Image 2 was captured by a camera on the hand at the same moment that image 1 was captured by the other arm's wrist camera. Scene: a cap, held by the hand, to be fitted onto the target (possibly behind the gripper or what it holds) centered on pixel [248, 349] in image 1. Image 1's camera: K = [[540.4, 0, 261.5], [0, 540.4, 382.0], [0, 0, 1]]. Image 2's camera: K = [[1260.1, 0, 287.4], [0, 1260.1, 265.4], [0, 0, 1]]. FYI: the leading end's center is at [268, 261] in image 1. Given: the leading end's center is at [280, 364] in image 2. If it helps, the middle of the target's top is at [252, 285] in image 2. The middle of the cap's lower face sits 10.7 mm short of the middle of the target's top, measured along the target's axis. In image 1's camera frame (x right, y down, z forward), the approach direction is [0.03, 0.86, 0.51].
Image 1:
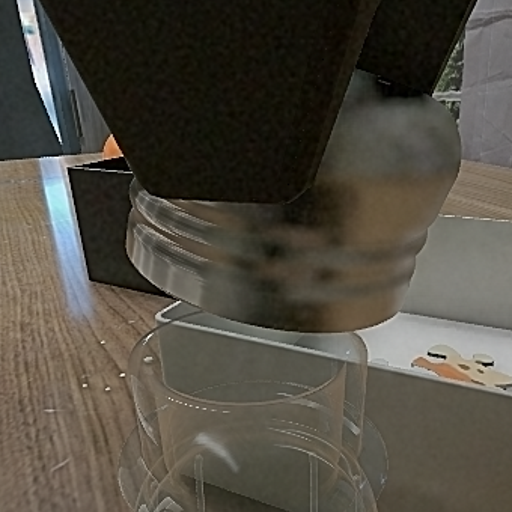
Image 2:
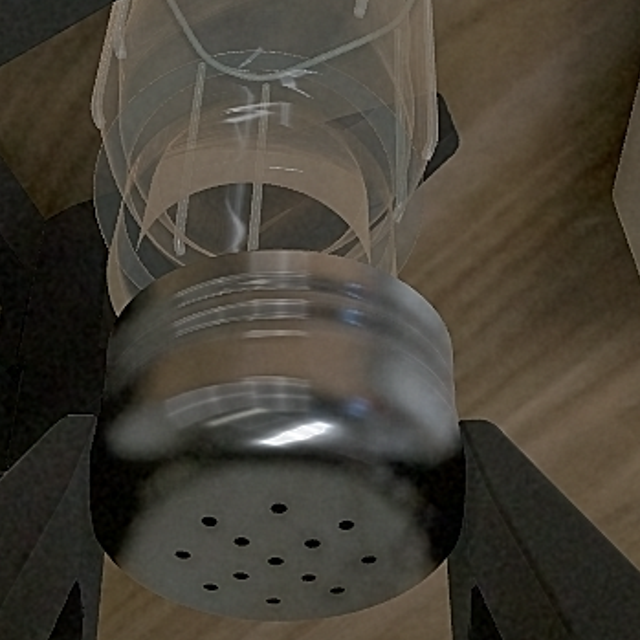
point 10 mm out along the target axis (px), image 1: [244, 273]
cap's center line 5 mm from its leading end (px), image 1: [277, 220]
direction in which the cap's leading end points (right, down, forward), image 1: [-0.19, 0.80, 0.57]
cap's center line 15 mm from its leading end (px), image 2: [277, 498]
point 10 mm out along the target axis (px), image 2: [246, 345]
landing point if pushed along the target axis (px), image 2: [283, 299]
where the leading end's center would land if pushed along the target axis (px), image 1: [270, 340]
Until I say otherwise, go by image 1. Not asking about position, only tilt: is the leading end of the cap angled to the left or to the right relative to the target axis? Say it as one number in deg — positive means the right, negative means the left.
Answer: -12
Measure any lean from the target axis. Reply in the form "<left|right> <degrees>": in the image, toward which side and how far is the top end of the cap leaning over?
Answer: right 12
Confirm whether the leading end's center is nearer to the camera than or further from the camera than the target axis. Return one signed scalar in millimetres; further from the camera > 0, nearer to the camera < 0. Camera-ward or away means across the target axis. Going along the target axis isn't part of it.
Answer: 2
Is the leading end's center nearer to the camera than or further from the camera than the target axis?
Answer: further
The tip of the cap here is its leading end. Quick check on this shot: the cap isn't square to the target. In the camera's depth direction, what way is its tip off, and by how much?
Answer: Away from the camera, 5°
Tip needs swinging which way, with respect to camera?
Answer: Toward the camera.
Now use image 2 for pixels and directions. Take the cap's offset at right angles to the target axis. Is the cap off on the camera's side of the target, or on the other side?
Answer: the other side
